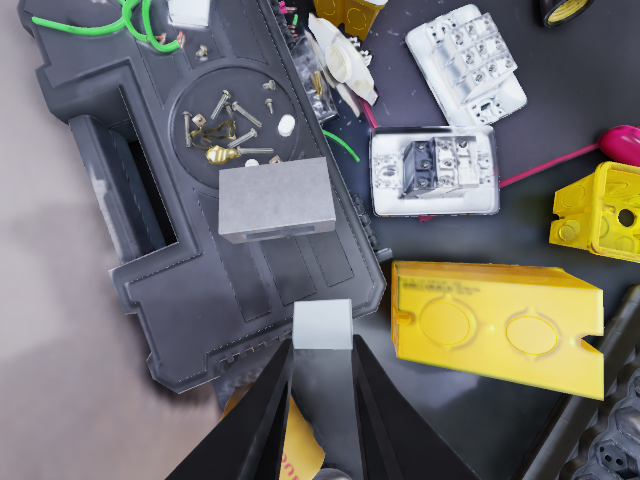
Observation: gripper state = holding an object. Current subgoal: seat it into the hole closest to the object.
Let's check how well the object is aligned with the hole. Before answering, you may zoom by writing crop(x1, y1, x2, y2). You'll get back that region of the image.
crop(160, 150, 380, 370)
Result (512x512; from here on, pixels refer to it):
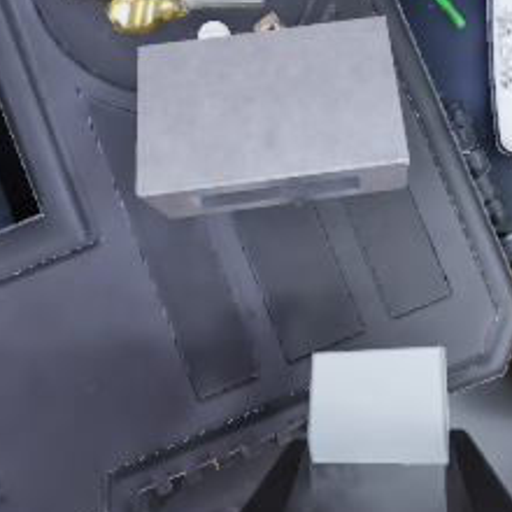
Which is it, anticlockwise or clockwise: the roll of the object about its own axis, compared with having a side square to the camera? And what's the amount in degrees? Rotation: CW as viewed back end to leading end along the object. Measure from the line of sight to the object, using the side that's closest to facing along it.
17° anticlockwise
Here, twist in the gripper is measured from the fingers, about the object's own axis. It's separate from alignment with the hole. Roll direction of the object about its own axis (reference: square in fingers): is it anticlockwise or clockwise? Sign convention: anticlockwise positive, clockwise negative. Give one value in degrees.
17
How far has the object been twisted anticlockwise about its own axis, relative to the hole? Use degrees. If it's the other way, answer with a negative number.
16
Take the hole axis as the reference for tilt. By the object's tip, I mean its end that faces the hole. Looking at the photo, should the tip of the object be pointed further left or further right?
It should be pointed further left.
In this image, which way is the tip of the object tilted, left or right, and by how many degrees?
Right, 8 degrees
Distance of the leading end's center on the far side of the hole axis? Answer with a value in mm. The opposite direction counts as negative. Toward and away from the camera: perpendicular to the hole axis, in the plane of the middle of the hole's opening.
15.2
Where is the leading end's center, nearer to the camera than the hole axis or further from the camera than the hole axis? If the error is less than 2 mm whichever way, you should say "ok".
Further
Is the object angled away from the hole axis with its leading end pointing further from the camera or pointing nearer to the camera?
Further
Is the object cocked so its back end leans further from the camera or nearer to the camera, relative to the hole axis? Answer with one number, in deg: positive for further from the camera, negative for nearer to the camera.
-8
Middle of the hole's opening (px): (277, 192)
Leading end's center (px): (376, 350)
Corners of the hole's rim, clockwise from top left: (188, 197), (358, 175), (360, 187), (201, 208)
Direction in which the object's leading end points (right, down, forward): [0.01, -0.90, 0.44]
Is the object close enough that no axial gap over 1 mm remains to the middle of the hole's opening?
No
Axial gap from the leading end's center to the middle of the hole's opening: 30.7 mm
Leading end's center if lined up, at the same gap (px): (290, 359)
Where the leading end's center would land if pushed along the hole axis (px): (358, 208)
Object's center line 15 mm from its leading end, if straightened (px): (387, 430)
